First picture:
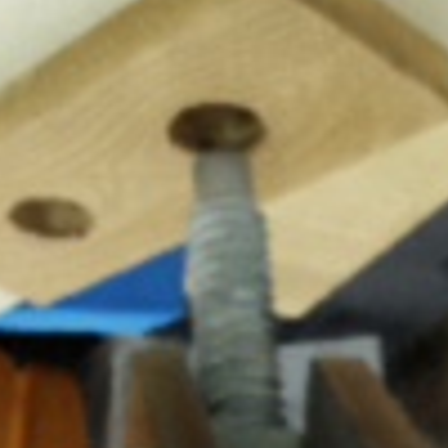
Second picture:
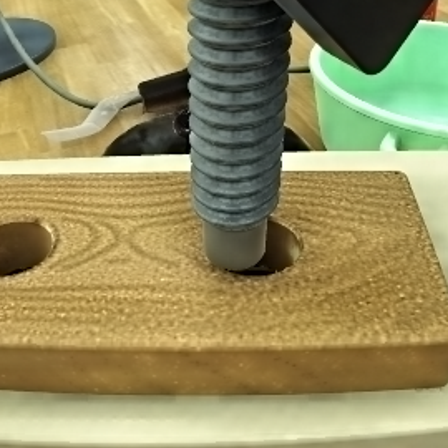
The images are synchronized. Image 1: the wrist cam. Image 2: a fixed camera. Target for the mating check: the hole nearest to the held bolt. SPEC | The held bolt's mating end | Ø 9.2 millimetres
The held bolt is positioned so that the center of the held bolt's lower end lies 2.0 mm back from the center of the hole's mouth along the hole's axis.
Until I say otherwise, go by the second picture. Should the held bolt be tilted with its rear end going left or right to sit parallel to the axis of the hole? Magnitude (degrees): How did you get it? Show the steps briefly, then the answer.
Leading end at (234, 250)
30 mm back along its center line: (239, 51)
If it were straight, that would be at (230, 42)
The difference has a component of 8.4 px right
At about 9.03 px/mm, that's 8.4 / 9.03 = 0.9 mm
Its rear end leans asin(0.9 / 30) = 2° that way, so its leading end points left
=> left, 2 deg
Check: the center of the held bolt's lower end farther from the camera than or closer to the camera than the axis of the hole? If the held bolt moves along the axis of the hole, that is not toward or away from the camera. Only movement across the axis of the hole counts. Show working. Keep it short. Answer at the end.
The second picture: leading end at (234, 250), hole at (254, 243)
The first picture: leading end at (220, 162), hole at (216, 131)
Let g be the gap along the axis, d the offset away from the second picture's camera, and s the offset to the right in the second picture
s ≈ -2.9 mm
In the second picture it looks -0.9 mm out along the axis: 0.78 g + 0.63 d + 0.01 s = -0.9
In the first picture it looks 4.4 mm out along the axis: 0.82 g - 0.41 d - 0.39 s = 4.4
Solving: g = 2.0 mm, d = -3.9 mm
=> closer
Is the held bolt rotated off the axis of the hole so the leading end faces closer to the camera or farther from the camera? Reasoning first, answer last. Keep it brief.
If it were straight, the held bolt would be seen about 51° from end-on
It's seen about 46° from end-on
Its rear end leans 51 - 46 = 5° closer to the camera, so its leading end points farther from the camera
=> farther
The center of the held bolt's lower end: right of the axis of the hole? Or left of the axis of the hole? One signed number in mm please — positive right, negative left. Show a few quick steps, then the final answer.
Leading end at (234, 250), hole at (254, 243)
Gap along the axis ≈ 2.0 mm
Pushed straight in, it lands at (234, 261)
Its miss has a component of 20.5 px left
Scale that way ≈ 7.08 px/mm
Offset = 20.5 / 7.08 = 2.9 mm
=> -2.9
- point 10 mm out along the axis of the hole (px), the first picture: (215, 192)
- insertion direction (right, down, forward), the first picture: [0.10, -0.85, 0.52]
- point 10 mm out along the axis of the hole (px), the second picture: (255, 185)
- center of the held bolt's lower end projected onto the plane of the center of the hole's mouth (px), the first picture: (221, 151)
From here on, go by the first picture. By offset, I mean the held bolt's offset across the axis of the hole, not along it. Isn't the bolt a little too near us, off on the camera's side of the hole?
No
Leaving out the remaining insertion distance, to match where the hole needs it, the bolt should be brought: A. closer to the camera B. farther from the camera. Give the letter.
A
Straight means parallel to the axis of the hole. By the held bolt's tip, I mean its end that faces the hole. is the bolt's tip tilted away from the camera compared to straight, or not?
no
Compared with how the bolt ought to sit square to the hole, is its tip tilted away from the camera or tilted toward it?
Toward it
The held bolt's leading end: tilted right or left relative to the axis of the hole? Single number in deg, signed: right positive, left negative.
-5
